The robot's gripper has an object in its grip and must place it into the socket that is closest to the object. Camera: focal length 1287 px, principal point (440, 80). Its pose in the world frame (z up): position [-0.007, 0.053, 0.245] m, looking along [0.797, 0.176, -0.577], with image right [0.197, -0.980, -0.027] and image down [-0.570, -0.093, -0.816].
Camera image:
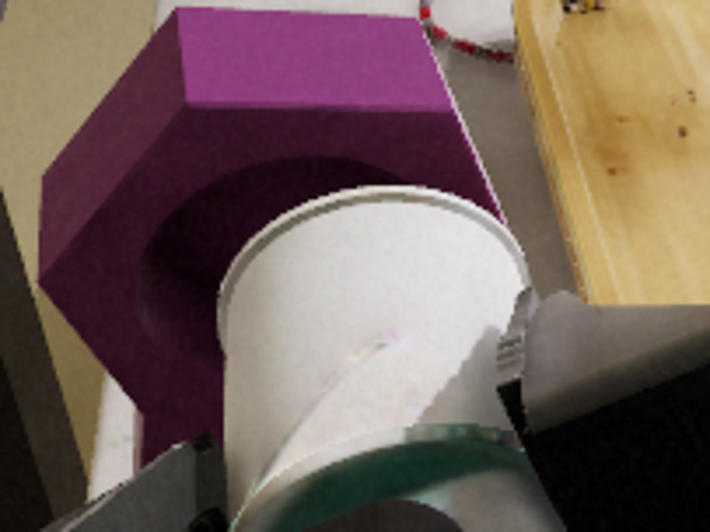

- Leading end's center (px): (375, 304)
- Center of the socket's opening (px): (295, 281)
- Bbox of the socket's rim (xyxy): [135, 156, 448, 392]
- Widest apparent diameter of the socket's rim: 317 px
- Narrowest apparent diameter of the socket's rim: 230 px
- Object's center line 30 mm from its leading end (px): (398, 461)
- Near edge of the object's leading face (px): (351, 187)
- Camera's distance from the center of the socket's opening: 21.8 cm
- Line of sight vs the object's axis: 46°
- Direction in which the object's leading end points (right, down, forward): [-0.15, -0.58, 0.80]
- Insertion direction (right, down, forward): [-0.22, -0.56, 0.80]
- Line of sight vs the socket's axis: 44°
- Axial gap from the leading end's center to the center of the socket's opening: 14.0 mm
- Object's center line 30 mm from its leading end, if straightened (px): (414, 456)
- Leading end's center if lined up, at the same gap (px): (307, 342)
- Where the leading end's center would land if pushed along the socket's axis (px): (359, 244)
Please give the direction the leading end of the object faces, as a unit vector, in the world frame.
[0.94, 0.34, 0.02]
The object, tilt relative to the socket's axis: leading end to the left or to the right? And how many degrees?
Right, 4°
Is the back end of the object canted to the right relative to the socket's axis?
No
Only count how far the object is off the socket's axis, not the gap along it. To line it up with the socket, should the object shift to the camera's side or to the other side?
the other side
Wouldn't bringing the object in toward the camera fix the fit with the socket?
No
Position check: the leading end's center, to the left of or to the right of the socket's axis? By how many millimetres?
Right, 11.6 mm
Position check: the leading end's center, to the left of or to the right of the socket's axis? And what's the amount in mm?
Right, 11.6 mm
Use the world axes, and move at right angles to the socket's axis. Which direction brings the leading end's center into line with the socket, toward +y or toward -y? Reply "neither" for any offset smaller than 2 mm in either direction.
+y
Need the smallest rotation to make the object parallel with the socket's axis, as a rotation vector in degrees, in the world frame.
[0, 1, 4]
